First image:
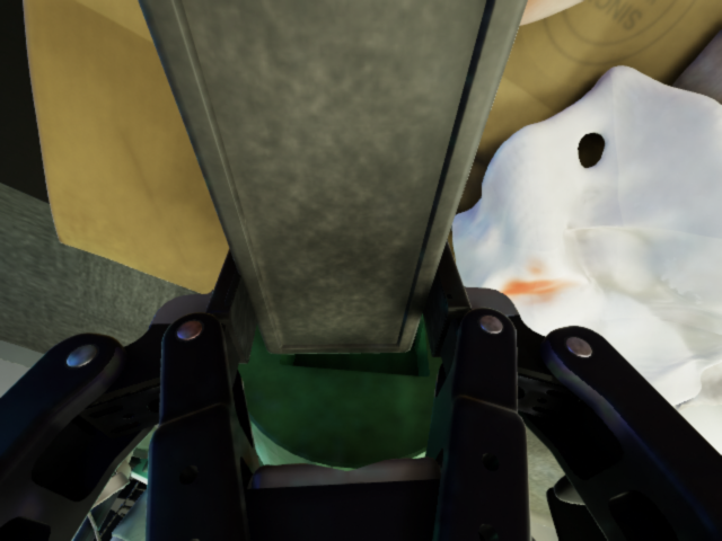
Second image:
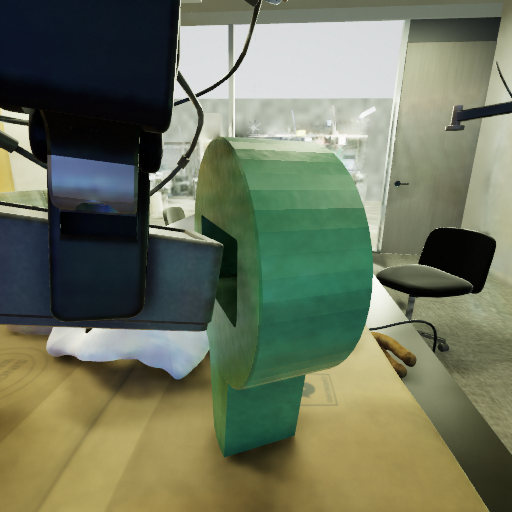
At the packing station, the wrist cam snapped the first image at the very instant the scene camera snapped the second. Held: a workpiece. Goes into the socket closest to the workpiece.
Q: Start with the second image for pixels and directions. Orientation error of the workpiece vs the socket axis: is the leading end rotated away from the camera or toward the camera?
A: Away
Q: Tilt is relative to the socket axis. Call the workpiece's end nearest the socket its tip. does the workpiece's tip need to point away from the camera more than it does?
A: no
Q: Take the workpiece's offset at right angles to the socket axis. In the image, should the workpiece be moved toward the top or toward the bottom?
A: Top
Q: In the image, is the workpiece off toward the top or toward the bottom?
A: Bottom
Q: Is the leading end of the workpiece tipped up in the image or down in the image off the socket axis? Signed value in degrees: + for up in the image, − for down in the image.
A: -11
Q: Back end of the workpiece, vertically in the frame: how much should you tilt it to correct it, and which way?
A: 11°, down
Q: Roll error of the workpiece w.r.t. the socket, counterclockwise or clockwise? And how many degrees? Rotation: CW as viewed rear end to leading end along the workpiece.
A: Counterclockwise, 6°
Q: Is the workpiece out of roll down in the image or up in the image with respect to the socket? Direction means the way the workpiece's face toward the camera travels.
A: Up
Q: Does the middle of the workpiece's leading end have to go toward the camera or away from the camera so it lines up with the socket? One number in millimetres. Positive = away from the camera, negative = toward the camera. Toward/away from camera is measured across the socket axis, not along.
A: 6.5
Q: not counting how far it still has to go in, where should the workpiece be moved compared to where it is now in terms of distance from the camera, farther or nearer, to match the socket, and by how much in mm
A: farther, 6.5 mm
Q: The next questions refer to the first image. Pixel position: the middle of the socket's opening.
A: [356, 337]
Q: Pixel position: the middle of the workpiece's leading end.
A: [339, 322]
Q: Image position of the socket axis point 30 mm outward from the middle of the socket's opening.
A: [359, 280]
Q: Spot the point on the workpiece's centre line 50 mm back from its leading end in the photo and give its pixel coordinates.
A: [338, 228]
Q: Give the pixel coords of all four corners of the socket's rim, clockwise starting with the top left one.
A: [297, 305], [422, 314], [430, 377], [278, 364]
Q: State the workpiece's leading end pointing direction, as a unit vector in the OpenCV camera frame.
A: [-0.04, 0.65, 0.75]
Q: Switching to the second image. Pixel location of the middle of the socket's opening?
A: [216, 263]
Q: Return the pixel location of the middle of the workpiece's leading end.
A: [202, 272]
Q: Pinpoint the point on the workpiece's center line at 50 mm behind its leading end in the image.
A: [49, 255]
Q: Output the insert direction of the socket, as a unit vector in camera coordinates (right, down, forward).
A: [0.93, -0.07, 0.35]
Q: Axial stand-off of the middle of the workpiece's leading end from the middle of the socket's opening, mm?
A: 7.2 mm
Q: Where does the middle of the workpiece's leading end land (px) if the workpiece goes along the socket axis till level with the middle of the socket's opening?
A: [220, 270]
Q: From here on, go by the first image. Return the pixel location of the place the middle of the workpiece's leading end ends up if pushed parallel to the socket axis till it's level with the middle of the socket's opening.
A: [339, 334]
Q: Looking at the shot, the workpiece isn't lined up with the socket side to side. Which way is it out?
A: Left
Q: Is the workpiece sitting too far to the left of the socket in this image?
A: Yes
